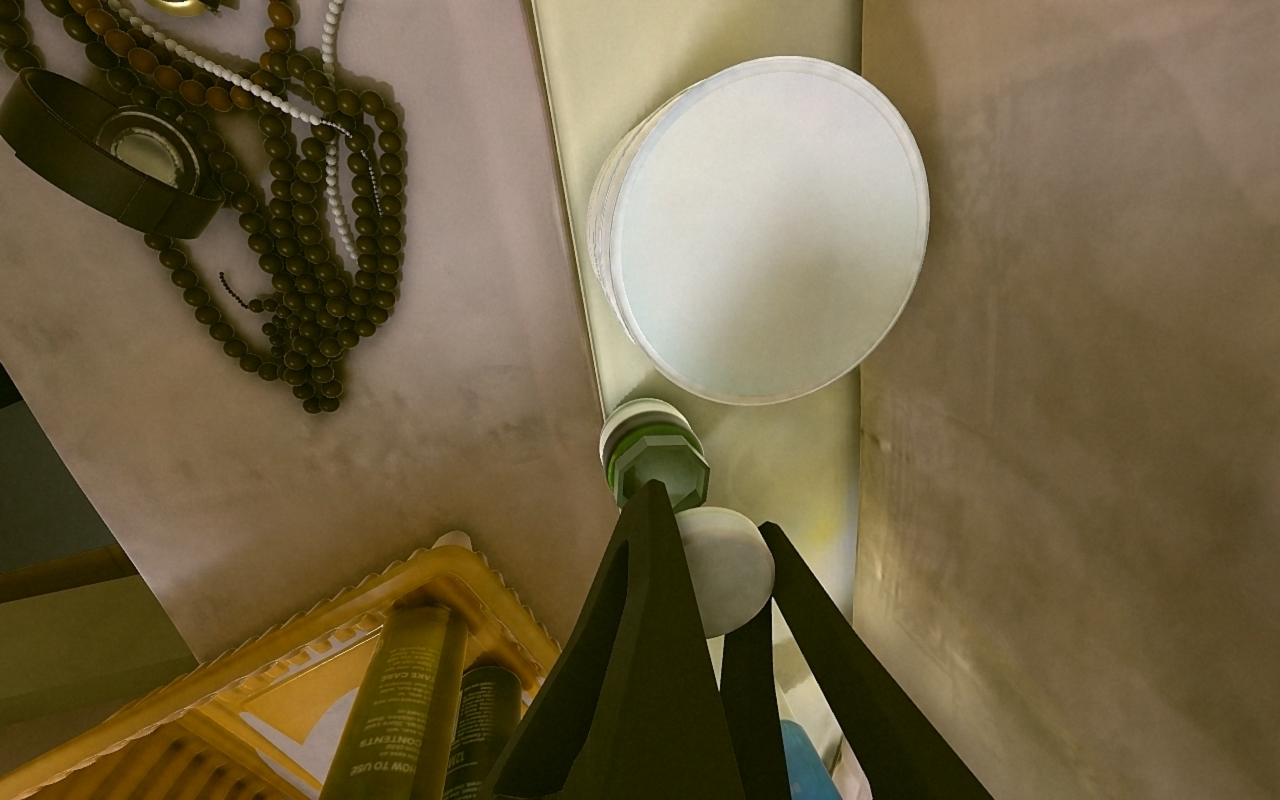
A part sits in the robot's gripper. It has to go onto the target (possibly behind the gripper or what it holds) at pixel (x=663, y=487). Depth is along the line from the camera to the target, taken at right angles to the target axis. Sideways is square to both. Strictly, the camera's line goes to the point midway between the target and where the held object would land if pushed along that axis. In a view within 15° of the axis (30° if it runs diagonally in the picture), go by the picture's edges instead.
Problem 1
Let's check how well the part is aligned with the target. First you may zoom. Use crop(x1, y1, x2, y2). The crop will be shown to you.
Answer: crop(570, 360, 830, 620)
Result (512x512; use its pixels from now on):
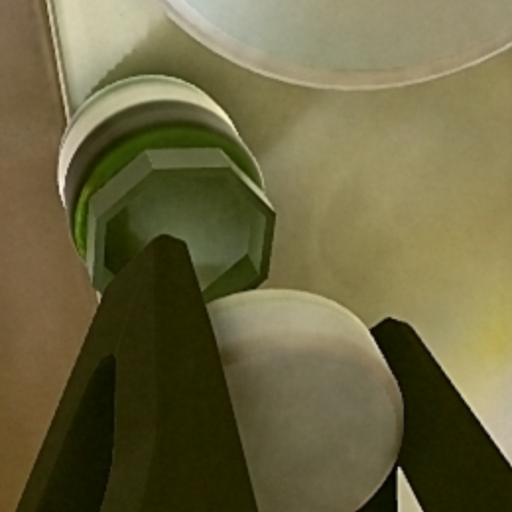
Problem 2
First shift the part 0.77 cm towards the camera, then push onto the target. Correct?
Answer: Not yet. Swing the part's tail end 2.2° right, pivoting on its leading end. Then make that move, and guide it straight on.
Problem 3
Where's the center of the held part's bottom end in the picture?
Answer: [252, 398]
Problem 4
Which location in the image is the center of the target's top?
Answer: [184, 250]
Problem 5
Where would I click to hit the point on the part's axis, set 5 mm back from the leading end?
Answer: [263, 427]
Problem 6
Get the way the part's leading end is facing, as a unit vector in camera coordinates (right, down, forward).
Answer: [-0.16, -0.41, 0.90]
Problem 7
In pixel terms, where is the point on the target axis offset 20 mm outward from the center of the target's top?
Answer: [221, 336]
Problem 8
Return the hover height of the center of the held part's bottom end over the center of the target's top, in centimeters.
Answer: 2.35 cm
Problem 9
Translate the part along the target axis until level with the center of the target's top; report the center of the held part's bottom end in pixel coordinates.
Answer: [205, 290]
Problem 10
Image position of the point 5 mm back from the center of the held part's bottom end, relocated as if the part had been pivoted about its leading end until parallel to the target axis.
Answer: [264, 426]
